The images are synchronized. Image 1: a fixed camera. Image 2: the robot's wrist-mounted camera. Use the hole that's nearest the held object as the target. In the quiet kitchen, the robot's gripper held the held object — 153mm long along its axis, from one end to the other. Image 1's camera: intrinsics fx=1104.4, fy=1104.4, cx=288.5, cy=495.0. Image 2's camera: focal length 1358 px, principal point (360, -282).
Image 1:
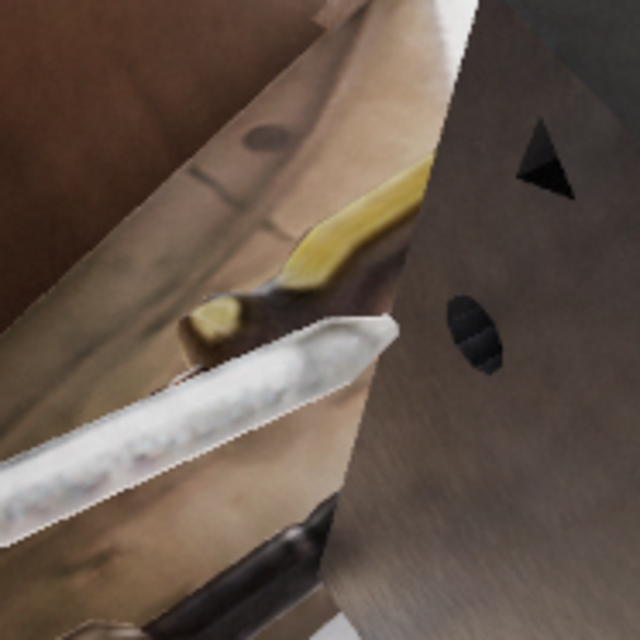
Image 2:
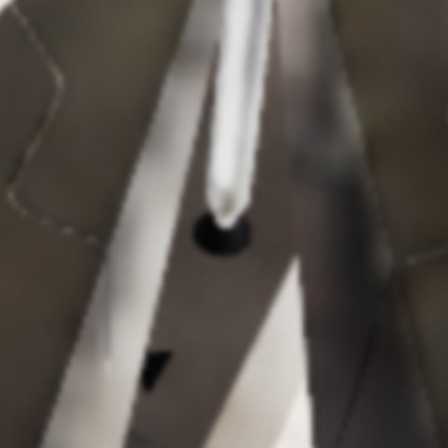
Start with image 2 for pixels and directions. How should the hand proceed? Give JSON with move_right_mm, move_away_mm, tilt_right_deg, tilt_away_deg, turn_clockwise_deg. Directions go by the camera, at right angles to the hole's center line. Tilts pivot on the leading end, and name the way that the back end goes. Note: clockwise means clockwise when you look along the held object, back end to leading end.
{"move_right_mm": -0.1, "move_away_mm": 4.6, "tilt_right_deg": 0, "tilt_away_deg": 5, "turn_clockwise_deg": 0}
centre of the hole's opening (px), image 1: (473, 334)
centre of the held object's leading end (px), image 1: (391, 327)
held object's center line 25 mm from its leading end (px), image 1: (53, 475)
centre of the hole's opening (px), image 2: (222, 233)
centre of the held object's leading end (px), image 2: (224, 221)
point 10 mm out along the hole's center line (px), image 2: (230, 167)
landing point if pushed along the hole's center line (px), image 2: (219, 268)
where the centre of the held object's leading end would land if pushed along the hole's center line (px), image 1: (474, 283)
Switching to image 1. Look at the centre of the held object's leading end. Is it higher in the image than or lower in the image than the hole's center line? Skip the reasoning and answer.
higher
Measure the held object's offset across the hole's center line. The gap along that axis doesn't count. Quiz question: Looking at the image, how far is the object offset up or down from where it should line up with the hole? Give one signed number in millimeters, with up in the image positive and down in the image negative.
+3 mm
